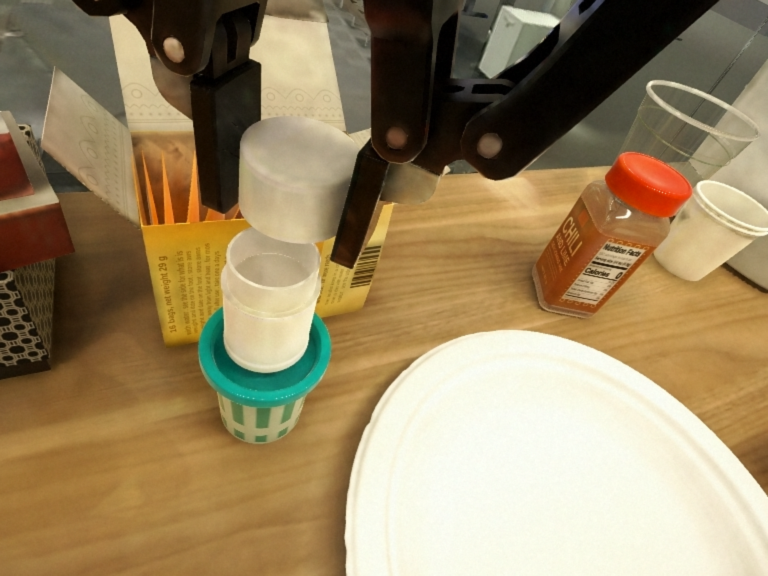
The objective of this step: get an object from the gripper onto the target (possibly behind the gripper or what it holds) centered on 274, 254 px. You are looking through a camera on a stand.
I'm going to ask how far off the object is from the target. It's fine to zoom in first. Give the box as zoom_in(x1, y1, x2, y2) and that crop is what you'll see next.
zoom_in(160, 80, 420, 340)
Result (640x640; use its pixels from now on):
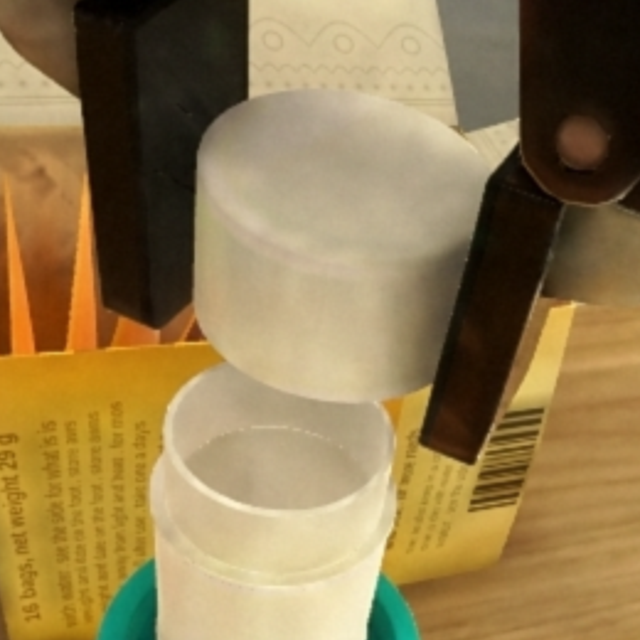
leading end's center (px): (335, 308)
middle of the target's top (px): (282, 429)
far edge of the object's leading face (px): (342, 228)
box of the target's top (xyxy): [163, 354, 394, 512]
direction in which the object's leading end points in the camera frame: [-0.24, 0.65, 0.72]
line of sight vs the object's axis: 51°
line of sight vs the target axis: 46°
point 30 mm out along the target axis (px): (297, 237)
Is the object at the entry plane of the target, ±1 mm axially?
no
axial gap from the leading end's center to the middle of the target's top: 19.6 mm
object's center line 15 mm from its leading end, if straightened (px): (348, 201)
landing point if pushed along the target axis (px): (322, 424)
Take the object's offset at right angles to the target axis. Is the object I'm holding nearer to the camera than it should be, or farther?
It's farther than it should be.
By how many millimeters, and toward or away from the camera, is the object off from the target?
1.6 mm away from the camera.
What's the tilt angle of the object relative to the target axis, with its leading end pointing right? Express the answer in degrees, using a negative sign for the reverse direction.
0
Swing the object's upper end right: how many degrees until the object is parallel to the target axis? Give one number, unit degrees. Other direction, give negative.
0
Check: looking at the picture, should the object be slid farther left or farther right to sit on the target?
Farther left
